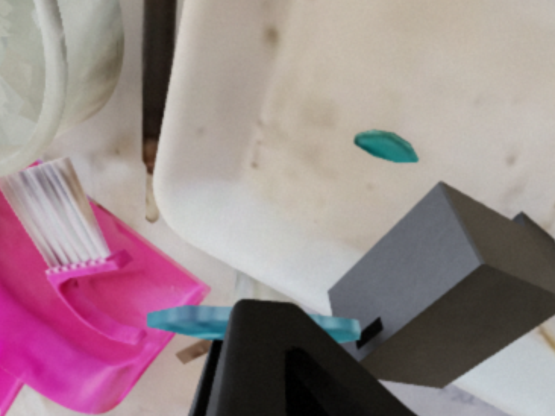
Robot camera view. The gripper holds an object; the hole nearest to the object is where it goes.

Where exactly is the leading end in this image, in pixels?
(359, 332)

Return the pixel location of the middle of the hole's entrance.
(368, 333)

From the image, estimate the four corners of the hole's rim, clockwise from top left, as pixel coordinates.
(354, 337), (379, 315), (383, 329), (357, 350)

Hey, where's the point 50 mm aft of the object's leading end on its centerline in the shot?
(154, 318)

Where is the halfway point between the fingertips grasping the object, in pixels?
(253, 321)

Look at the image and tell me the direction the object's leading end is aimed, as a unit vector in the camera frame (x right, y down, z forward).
[0.77, 0.22, 0.60]

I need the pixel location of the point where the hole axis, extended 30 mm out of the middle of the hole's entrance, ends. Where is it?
(267, 311)

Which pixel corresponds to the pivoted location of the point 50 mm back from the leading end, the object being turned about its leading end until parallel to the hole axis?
(160, 289)

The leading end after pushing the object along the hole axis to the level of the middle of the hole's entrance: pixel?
(368, 334)

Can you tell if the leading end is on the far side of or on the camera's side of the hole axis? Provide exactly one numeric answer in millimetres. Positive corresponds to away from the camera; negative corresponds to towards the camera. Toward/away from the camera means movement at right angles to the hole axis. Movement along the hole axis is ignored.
0

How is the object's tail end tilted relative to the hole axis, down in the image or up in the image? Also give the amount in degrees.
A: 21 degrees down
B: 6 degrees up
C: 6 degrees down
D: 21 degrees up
C

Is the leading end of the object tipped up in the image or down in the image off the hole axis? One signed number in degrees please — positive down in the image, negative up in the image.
-6

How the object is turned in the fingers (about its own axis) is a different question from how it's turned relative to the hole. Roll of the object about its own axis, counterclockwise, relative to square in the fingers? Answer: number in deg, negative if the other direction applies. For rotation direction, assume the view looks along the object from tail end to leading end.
-11

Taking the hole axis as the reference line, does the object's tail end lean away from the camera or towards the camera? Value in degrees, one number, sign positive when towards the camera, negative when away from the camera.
1
